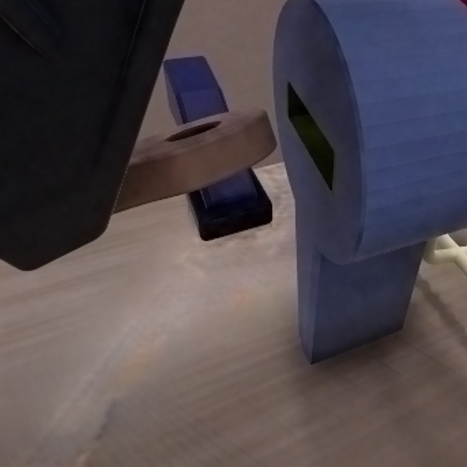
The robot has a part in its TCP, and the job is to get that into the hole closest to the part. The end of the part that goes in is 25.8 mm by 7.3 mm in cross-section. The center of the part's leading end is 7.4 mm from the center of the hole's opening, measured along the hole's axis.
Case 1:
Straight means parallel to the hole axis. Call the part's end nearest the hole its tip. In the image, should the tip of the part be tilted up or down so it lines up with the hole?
down
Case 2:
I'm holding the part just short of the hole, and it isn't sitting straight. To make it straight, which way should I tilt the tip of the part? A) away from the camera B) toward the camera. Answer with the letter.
A
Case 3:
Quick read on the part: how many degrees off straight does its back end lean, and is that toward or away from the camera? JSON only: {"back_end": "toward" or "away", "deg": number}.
{"back_end": "away", "deg": 7}
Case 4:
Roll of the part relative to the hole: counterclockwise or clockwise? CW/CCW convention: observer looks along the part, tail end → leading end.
counterclockwise
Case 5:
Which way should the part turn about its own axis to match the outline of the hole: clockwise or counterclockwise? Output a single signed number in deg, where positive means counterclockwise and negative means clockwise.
-24
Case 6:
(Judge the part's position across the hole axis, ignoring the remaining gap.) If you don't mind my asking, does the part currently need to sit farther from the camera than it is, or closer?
farther
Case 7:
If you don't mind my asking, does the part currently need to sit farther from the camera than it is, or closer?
farther
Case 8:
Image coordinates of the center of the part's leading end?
(271, 126)
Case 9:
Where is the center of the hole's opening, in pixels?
(308, 132)
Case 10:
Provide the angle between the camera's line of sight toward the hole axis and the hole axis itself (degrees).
74°
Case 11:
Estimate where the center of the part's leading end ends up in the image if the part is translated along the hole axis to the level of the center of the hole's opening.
(308, 120)
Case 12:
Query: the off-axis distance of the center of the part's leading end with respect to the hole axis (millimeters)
3 mm
